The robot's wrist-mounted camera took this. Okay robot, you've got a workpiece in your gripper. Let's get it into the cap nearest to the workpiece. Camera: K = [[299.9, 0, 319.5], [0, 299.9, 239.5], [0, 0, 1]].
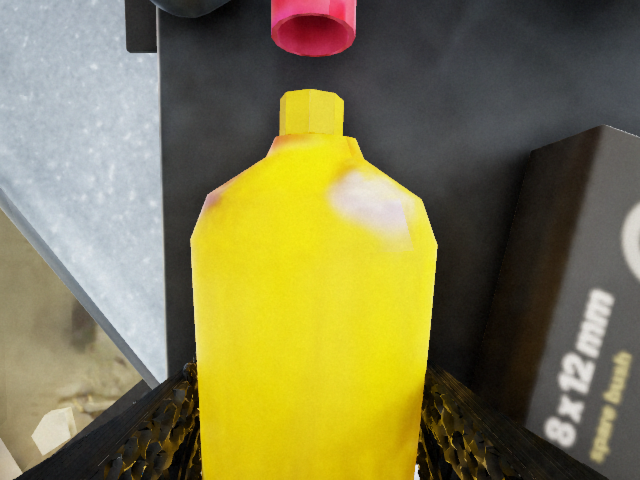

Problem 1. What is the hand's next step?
It's lined up and straight, so slide it straight in.
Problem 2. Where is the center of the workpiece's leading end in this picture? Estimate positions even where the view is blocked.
[311, 100]
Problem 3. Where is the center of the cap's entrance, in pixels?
[313, 36]
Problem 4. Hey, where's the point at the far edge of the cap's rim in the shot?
[312, 54]
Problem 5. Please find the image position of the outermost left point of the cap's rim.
[277, 34]
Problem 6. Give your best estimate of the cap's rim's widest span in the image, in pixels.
72
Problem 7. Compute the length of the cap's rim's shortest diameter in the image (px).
39
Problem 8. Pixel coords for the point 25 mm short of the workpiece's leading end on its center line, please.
[309, 204]
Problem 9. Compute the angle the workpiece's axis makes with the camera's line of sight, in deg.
73
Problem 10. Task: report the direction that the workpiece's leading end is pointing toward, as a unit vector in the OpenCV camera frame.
[0.03, -0.99, -0.13]
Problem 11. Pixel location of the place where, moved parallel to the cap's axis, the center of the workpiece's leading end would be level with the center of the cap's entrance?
[314, 35]
